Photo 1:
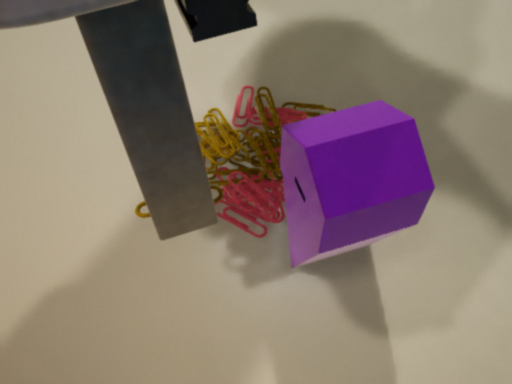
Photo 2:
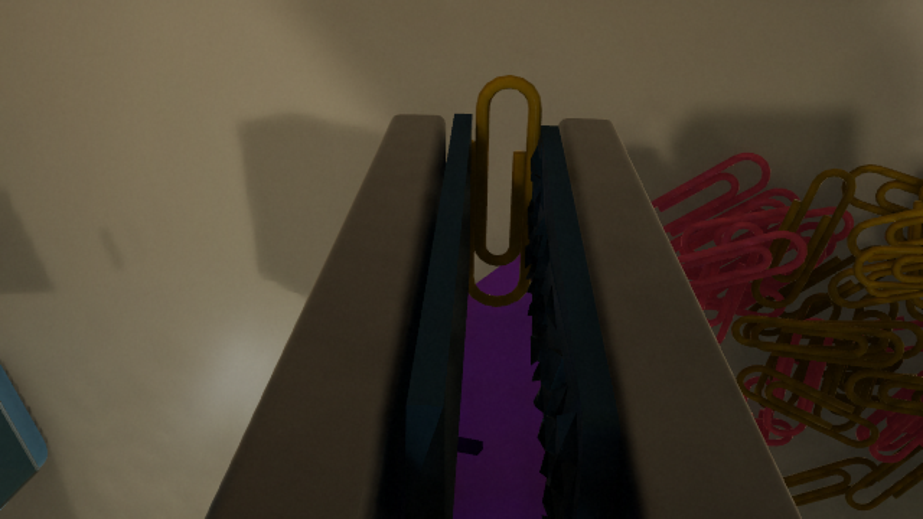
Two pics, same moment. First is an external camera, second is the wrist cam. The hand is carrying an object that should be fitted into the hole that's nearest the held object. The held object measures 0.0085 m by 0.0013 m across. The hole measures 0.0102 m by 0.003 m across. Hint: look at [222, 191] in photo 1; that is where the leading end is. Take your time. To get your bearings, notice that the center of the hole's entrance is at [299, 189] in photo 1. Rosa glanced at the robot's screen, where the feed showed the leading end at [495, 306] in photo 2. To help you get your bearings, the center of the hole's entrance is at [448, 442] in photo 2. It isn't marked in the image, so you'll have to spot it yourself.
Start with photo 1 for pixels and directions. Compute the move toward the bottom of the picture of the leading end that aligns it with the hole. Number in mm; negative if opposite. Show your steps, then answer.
Leading end at [222, 191], hole at [299, 189]
Gap along the axis ≈ 25.0 mm
Pushed straight in, it lands at [293, 172]
Its miss has a component of 18.4 px toward the top of the picture
Scale that way ≈ 2.95 px/mm
Offset = 18.4 / 2.95 = 6.2 mm
Answer: 6.2

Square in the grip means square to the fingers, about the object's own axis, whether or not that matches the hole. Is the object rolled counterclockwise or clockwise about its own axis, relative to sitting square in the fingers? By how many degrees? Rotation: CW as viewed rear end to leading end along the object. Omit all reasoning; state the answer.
2 deg clockwise

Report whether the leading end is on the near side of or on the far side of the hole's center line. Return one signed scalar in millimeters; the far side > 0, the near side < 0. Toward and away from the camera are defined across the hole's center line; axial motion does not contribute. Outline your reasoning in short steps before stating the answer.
Photo 1: leading end at [222, 191], hole at [299, 189]
Photo 2: leading end at [495, 306], hole at [448, 442]
Let g be the gap along the axis, d the offset away from photo 1's camera, and s the offset downward in photo 1
s ≈ -6.2 mm
In photo 1 it looks 24.9 mm out along the axis: 0.97 g + 0.25 d = 24.9
In photo 2 it looks 6.1 mm across the axis (right is positive): 0.76 d - 0.65 s = 6.1
Solving: g = 25.0 mm, d = 2.7 mm
Answer: 2.7

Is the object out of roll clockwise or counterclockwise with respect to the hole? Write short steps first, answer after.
Across its leading end, its midline runs from [220, 185] to [225, 197]
Matched to the hole, that would run from [220, 184] to [225, 199]
So it's rolled about 11° counterclockwise
Answer: Counterclockwise
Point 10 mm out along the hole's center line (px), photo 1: [271, 197]
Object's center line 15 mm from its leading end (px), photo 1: [179, 202]
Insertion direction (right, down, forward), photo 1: [0.95, -0.26, 0.17]
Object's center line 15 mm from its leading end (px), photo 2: [499, 198]
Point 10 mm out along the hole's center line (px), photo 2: [447, 387]
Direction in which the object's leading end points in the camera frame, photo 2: [-0.01, 0.85, 0.52]
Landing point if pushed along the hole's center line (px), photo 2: [492, 456]
